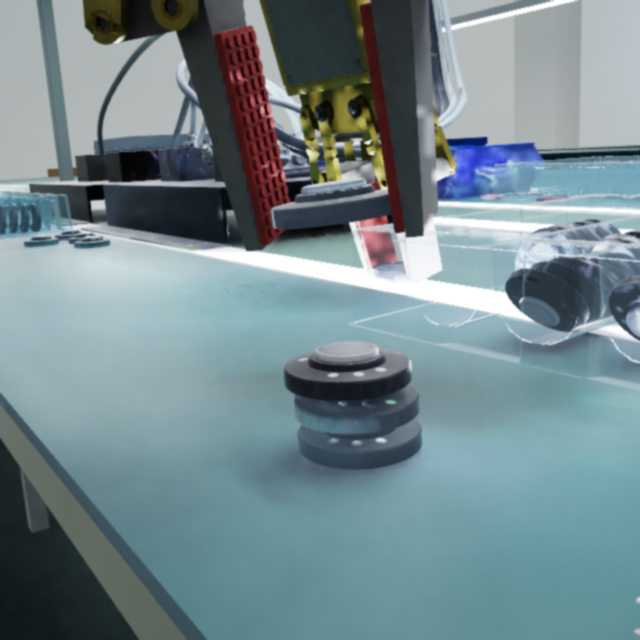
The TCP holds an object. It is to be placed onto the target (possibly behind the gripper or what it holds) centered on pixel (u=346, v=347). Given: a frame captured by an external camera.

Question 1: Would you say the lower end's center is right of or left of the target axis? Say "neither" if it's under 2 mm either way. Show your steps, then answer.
Lower end at (337, 218), target at (346, 347)
Gap along the axis ≈ 36.2 mm
Pushed straight on, it lands at (344, 345)
Its miss has a component of 1.5 px left
Scale that way ≈ 3.52 px/mm
Offset = 1.5 / 3.52 = 0.4 mm
=> neither
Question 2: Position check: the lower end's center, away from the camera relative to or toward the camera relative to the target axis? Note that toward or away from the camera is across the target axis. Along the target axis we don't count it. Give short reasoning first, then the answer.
Lower end at (337, 218), target at (346, 347)
Gap along the axis ≈ 36.2 mm
Pushed straight on, it lands at (344, 345)
Its miss has a component of 2.2 px away from the camera
Scale that way ≈ 0.9 px/mm
Offset = 2.2 / 0.9 = 2.4 mm
=> Away
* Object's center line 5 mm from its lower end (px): (335, 200)
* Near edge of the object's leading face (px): (338, 224)
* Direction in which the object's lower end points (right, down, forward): [0.14, 0.97, 0.21]
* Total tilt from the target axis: 5 degrees
